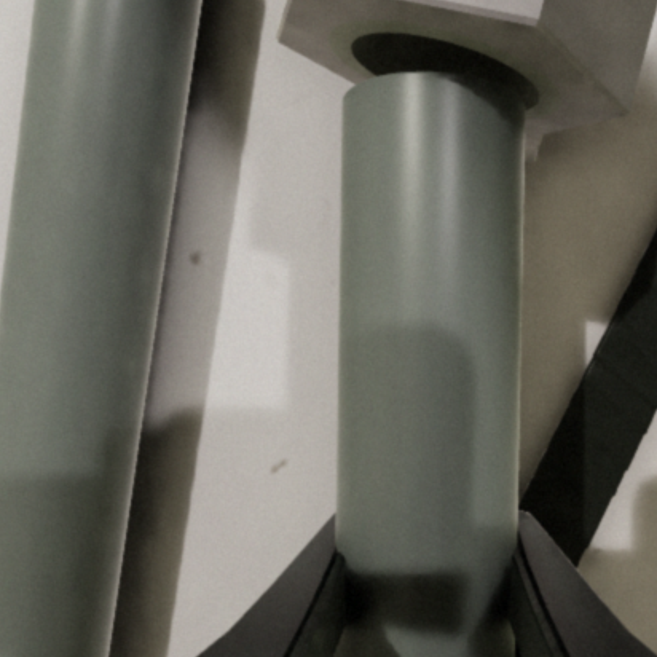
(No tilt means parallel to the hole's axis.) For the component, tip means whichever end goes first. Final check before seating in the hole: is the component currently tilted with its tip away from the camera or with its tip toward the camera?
It is tilted with its tip 6° away from the camera.
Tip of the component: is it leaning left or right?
Left.
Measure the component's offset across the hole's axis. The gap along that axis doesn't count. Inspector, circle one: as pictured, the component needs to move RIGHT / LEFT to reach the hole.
Right
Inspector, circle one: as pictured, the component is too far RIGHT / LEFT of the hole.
Left
